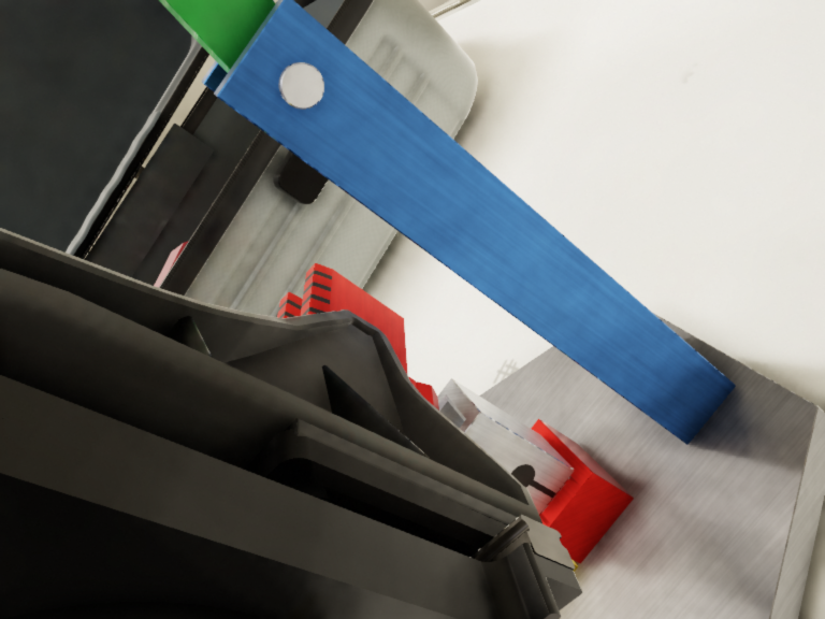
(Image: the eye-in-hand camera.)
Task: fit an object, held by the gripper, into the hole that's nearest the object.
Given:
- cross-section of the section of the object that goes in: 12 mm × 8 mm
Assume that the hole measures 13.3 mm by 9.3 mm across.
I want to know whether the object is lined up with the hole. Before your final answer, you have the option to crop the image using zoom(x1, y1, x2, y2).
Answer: zoom(380, 360, 490, 470)
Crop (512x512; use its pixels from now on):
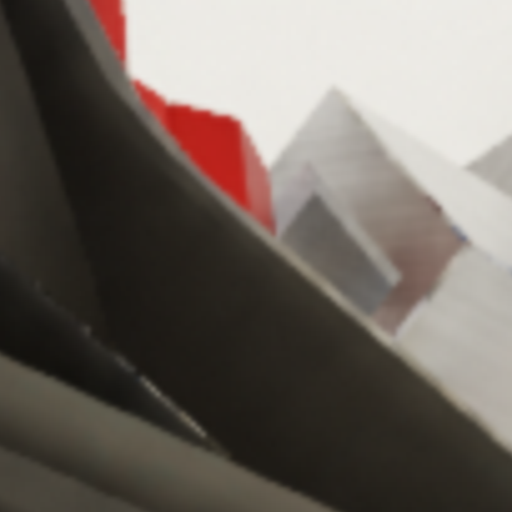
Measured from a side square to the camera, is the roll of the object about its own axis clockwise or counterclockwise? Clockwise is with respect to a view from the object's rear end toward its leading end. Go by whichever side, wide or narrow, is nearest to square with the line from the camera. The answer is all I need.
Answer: clockwise
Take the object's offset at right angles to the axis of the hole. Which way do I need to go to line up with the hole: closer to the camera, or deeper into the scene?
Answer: Deeper into the scene.
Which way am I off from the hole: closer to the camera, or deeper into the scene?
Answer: Closer to the camera.
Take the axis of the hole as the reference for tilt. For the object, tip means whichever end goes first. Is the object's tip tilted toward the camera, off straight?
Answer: Yes.
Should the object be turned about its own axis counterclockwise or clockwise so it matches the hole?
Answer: counterclockwise
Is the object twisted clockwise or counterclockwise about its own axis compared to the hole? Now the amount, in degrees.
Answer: 20.0° clockwise
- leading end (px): (255, 252)
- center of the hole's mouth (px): (298, 287)
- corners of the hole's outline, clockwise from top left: (304, 171), (392, 279), (291, 410), (209, 294)
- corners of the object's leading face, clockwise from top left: (220, 212), (277, 162), (293, 294), (233, 345)
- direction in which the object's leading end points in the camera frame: [0.75, 0.52, 0.41]
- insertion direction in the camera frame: [0.73, 0.49, 0.48]
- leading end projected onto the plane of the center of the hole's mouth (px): (327, 294)
